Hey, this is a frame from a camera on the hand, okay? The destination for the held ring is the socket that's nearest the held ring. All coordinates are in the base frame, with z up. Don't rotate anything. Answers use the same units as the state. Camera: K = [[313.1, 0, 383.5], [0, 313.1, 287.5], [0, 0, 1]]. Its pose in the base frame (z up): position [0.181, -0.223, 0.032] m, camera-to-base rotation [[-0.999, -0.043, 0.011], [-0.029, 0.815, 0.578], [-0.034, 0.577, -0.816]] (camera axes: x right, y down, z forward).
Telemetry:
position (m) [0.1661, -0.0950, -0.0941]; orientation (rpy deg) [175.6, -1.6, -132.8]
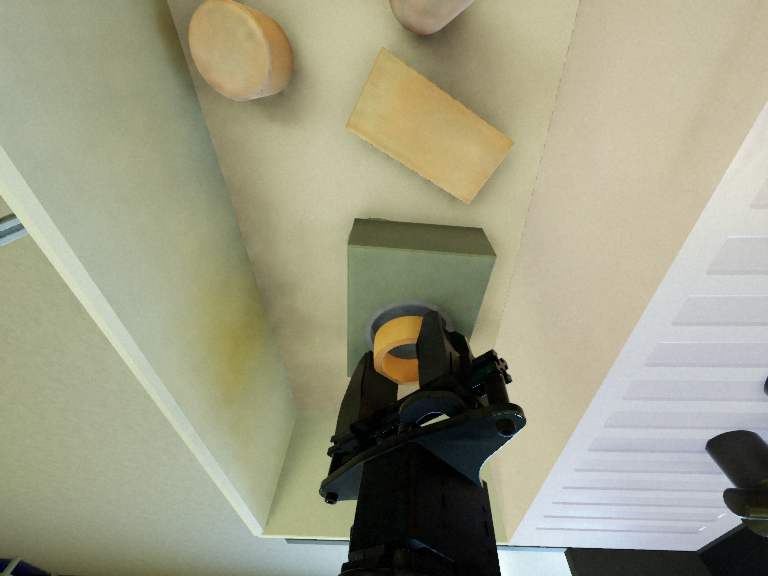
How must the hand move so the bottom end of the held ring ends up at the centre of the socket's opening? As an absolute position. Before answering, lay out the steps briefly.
Now at [0.1661, -0.0950, -0.0941]
Move by [0.0006, -0.0025, -0.0026]
x: 0.1661 + 0.0006 = 0.1667
y: -0.0950 - 0.0025 = -0.0975
z: -0.0941 - 0.0026 = -0.0967
Answer: [0.1667, -0.0975, -0.0967]
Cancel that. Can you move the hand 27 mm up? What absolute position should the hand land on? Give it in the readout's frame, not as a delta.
[0.1661, -0.0950, -0.0671]
